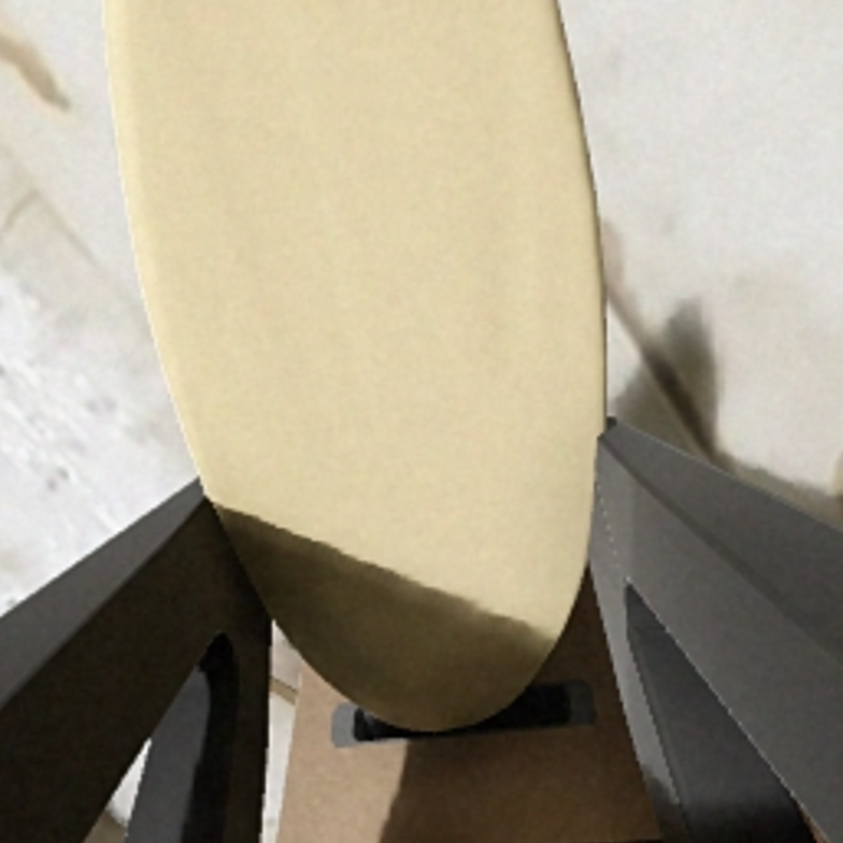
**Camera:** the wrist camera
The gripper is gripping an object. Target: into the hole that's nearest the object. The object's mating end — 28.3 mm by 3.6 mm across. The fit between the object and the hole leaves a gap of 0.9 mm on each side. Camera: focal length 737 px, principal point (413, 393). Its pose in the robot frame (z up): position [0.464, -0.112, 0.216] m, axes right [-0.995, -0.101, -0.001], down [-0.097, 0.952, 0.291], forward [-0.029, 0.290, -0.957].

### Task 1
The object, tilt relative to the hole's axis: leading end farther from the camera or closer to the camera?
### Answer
farther
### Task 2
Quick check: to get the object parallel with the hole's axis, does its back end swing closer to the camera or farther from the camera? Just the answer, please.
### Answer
farther
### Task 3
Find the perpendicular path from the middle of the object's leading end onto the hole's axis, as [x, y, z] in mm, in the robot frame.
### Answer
[0.2, -1.2, -3.3]
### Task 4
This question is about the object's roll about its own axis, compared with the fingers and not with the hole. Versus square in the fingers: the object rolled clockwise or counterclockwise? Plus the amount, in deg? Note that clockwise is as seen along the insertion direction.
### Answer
counterclockwise, 5.4 deg
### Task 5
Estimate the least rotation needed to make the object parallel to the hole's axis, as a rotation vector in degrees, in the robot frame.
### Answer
[5, 3, 4]
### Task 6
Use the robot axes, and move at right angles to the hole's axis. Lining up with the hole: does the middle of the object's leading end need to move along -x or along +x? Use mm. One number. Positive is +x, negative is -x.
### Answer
0.2
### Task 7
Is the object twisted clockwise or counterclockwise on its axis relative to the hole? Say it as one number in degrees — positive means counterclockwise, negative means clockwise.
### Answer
8.8
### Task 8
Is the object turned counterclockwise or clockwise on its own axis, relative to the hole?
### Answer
counterclockwise
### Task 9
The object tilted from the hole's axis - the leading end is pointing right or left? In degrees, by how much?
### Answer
left, 3.7 deg
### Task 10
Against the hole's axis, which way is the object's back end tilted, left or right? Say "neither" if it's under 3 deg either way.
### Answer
right
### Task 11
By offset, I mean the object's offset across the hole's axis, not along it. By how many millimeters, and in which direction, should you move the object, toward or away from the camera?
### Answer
3.4 mm away from the camera
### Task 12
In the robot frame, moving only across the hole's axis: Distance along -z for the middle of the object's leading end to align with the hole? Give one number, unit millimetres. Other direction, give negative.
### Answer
3.3
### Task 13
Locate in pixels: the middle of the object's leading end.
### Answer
(453, 716)
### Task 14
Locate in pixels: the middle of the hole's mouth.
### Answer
(459, 713)
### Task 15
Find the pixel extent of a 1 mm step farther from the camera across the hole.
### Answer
6.9
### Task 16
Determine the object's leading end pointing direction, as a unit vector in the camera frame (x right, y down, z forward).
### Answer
[0.11, 0.72, 0.68]
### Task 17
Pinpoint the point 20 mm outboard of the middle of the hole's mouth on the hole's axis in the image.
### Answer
(432, 628)
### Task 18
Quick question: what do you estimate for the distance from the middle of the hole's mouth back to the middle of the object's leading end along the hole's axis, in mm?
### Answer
6.0 mm
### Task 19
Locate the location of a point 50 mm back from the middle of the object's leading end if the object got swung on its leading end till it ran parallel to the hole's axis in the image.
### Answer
(356, 421)
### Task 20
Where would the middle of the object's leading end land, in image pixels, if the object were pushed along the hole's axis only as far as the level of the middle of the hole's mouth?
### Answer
(461, 739)
